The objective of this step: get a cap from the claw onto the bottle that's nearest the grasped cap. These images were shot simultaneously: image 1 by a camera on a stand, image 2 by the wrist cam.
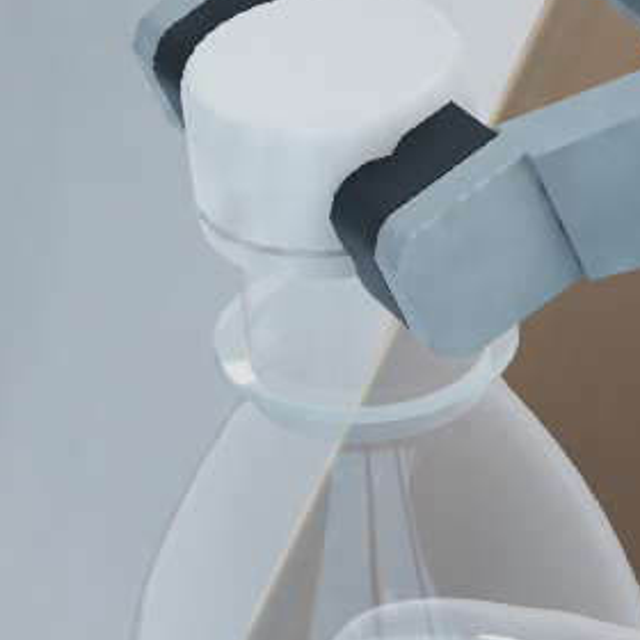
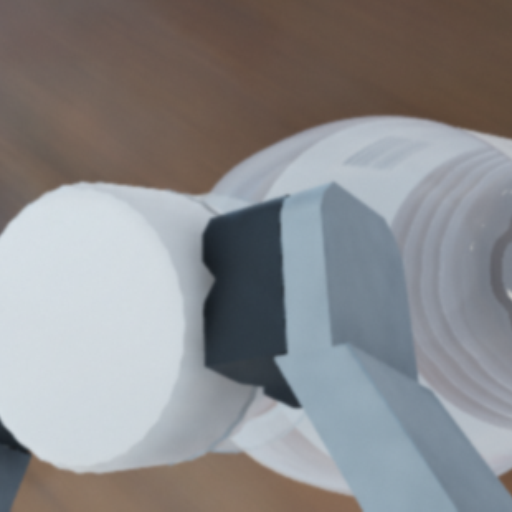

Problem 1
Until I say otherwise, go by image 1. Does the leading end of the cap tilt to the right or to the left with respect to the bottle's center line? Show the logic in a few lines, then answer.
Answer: Leading end at (343, 202)
10 mm back along its center line: (331, 122)
If it were straight, that would be at (336, 121)
The difference has a component of 5.4 px to the left
At about 9.43 px/mm, that's 5.4 / 9.43 = 0.6 mm
Its back end leans asin(0.6 / 10) = 3° that way, so its leading end points to the right
So: right
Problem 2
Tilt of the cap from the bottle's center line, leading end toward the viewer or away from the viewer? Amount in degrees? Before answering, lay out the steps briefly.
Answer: If it were straight, the cap would be seen about 60° from end-on
It's seen about 59° from end-on
Its back end leans 60 - 59 = 1° toward the viewer, so its leading end points away from the viewer
So: away, 1°
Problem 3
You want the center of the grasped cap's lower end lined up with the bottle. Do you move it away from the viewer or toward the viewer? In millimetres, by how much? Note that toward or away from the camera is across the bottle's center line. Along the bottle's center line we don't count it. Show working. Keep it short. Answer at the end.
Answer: Image 1: leading end at (343, 202), bottle at (365, 325)
Image 2: leading end at (164, 322), bottle at (210, 320)
Let g be the gap along the axis, d the offset away from image 1's camera, and s the offset to the right in image 1
s ≈ -1.2 mm
In image 1 it looks 13.3 mm out along the axis: 0.85 g + 0.53 d = 13.3
In image 2 it looks 5.5 mm out along the axis: 0.53 g - 0.79 d + 0.32 s = 5.5
Solving: g = 14.3 mm, d = 2.1 mm
So: toward, 2.1 mm
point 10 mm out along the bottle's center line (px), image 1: (358, 246)
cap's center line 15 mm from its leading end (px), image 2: (88, 323)
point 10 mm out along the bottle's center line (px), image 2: (168, 325)
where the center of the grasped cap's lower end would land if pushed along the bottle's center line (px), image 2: (226, 316)
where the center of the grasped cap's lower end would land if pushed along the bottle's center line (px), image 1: (352, 315)
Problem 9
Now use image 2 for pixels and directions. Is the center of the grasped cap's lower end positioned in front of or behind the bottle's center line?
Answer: in front
